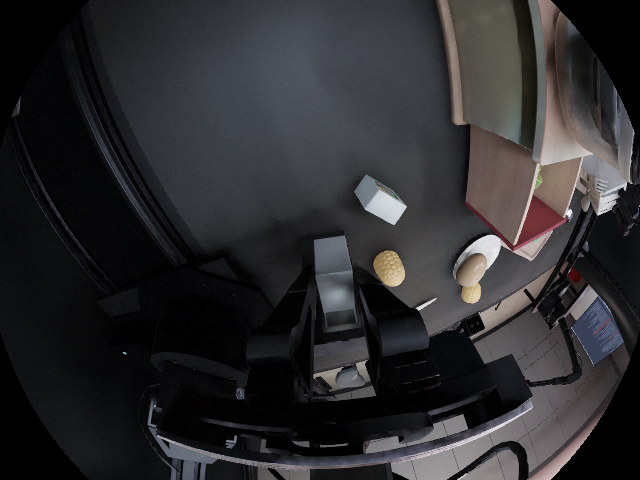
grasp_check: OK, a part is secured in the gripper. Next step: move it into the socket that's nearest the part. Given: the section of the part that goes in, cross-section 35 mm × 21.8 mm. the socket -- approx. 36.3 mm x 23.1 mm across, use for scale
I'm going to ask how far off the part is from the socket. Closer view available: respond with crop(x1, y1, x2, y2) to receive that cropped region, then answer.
crop(270, 240, 400, 370)
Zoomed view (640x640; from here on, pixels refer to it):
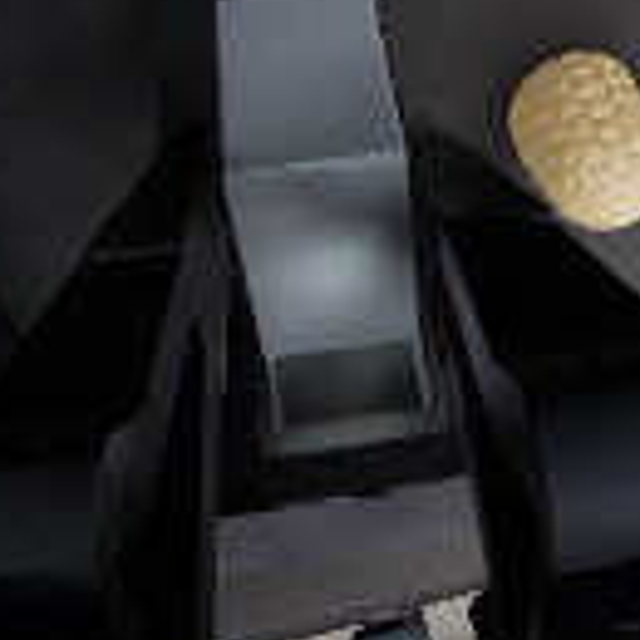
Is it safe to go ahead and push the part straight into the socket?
No. Shift the part 1.5 mm towards the camera. Then push it straight in.
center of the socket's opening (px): [338, 318]
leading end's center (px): [329, 255]
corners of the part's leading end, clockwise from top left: [251, 179], [384, 161], [418, 342], [265, 363]
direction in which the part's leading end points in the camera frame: [0.14, 0.79, 0.59]
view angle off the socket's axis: 35 degrees
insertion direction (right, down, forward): [0.14, 0.78, 0.62]
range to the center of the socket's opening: 17.4 cm
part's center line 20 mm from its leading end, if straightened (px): [316, 162]
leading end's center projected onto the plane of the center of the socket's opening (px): [336, 310]
